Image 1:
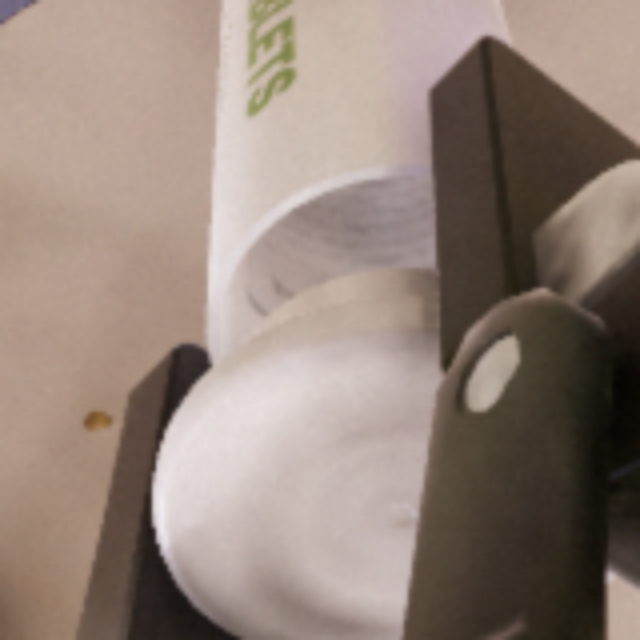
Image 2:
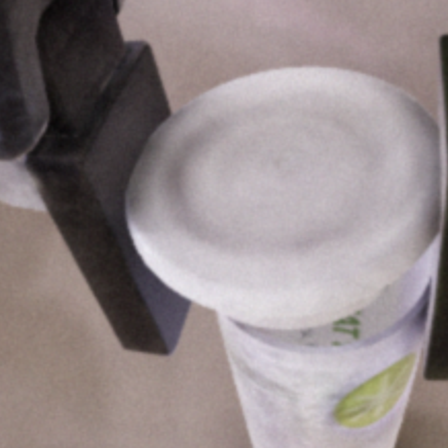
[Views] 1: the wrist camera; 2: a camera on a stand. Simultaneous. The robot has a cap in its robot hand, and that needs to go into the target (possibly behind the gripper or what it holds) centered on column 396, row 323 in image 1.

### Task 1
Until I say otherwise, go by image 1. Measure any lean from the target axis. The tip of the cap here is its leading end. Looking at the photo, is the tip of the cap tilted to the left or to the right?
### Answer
To the right.
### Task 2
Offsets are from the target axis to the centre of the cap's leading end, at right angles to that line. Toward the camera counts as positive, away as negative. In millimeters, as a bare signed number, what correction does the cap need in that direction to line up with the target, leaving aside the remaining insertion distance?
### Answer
3.5
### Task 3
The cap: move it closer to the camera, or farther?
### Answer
Closer
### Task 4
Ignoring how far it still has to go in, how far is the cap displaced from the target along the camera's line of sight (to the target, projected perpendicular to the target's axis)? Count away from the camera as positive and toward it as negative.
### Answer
+3.5 mm
